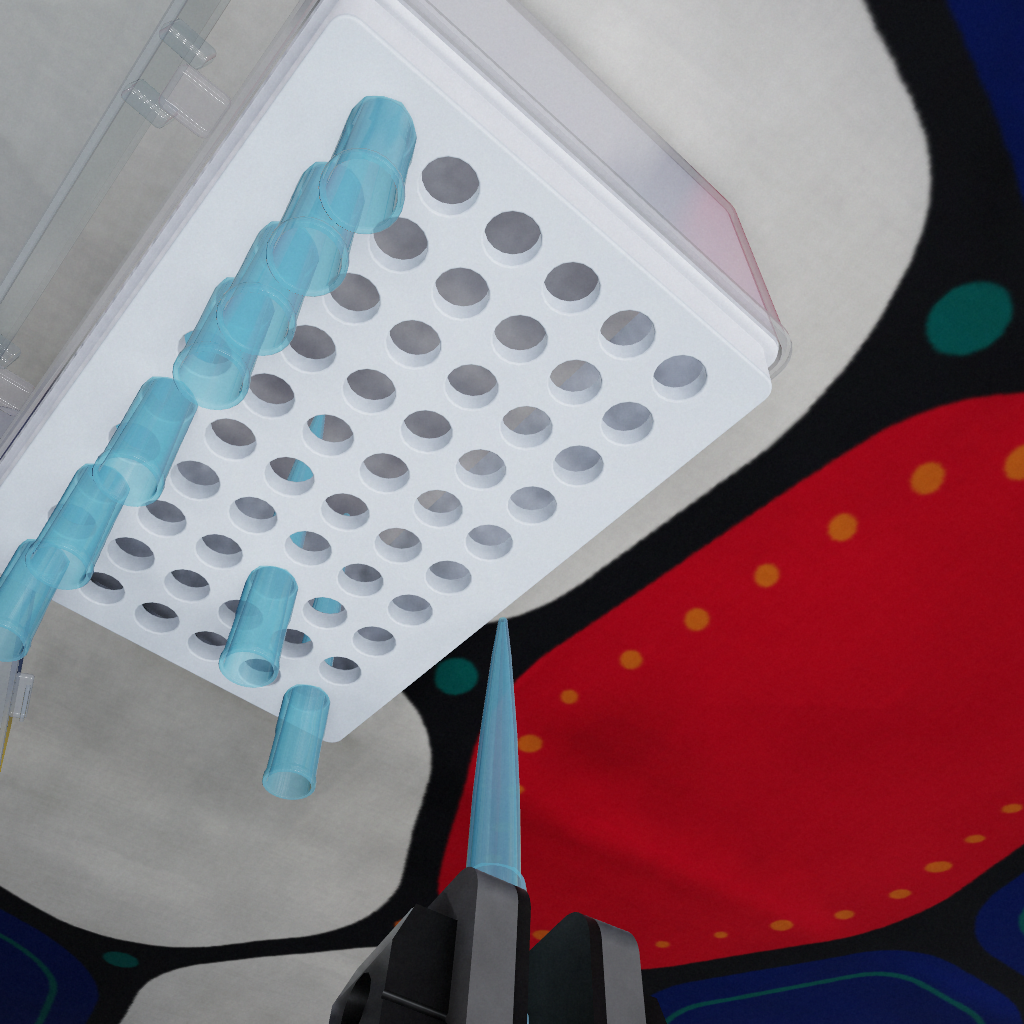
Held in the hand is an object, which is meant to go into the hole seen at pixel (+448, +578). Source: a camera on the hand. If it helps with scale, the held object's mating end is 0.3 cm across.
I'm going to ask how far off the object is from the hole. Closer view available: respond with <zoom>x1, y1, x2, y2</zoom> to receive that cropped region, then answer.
<zoom>380, 480, 680, 780</zoom>
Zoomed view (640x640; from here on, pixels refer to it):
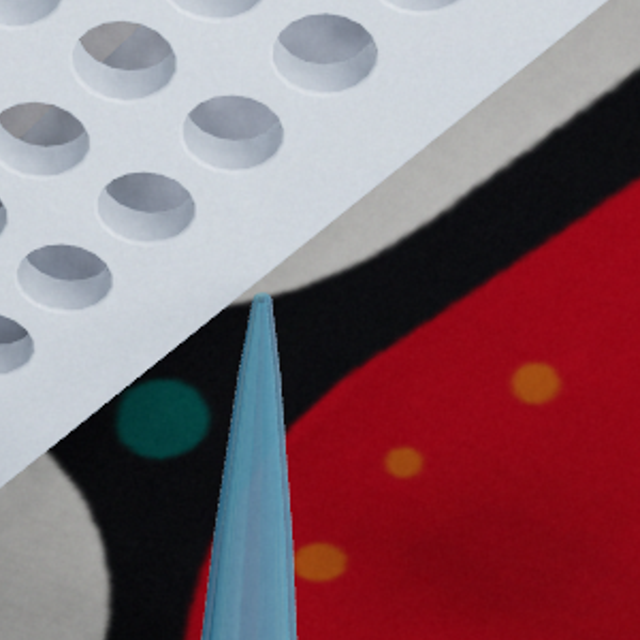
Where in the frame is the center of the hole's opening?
(145,209)
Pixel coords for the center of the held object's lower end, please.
(262,299)
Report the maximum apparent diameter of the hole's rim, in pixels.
96
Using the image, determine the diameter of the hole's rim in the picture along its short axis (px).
69
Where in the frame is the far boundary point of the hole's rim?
(143,244)
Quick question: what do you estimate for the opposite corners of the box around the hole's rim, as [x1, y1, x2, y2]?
[97, 174, 193, 243]
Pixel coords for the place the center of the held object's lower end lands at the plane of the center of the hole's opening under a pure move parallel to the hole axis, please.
(263,269)
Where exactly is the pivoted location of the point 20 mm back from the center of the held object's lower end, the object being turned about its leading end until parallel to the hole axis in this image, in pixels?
(254,498)
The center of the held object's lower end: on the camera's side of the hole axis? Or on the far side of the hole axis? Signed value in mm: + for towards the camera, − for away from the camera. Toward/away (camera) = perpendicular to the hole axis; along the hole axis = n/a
-5.7
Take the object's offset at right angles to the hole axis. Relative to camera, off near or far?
Far
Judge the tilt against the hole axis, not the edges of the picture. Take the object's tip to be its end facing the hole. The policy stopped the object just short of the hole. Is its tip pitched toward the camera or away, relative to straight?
Its tip is pitched away from the camera.
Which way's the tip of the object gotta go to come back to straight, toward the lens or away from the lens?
Toward
